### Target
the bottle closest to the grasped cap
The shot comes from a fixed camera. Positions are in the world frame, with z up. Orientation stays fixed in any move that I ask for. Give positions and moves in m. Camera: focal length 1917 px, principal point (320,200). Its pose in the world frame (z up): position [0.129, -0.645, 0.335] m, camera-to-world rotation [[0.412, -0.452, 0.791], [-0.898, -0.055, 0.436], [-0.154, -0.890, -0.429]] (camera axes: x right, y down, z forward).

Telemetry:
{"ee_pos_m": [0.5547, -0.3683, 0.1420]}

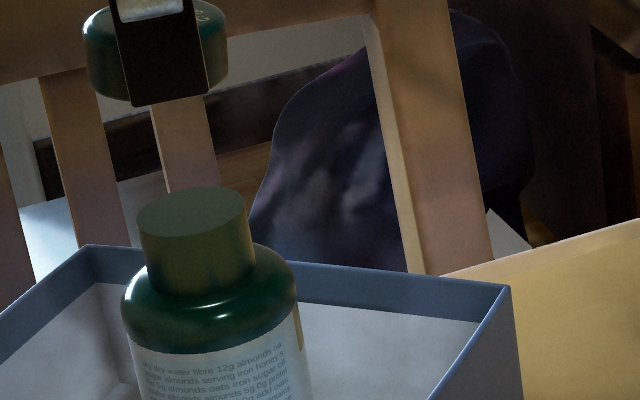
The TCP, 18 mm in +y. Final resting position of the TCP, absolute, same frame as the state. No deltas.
[0.5547, -0.3503, 0.1420]

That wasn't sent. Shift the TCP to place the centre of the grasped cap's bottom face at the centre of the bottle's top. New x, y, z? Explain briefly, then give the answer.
Now at [0.5547, -0.3683, 0.1420]
Move by [-0.0137, -0.0103, -0.0347]
x: 0.5547 - 0.0137 = 0.5410
y: -0.3683 - 0.0103 = -0.3786
z: 0.1420 - 0.0347 = 0.1073
Answer: [0.5410, -0.3786, 0.1073]
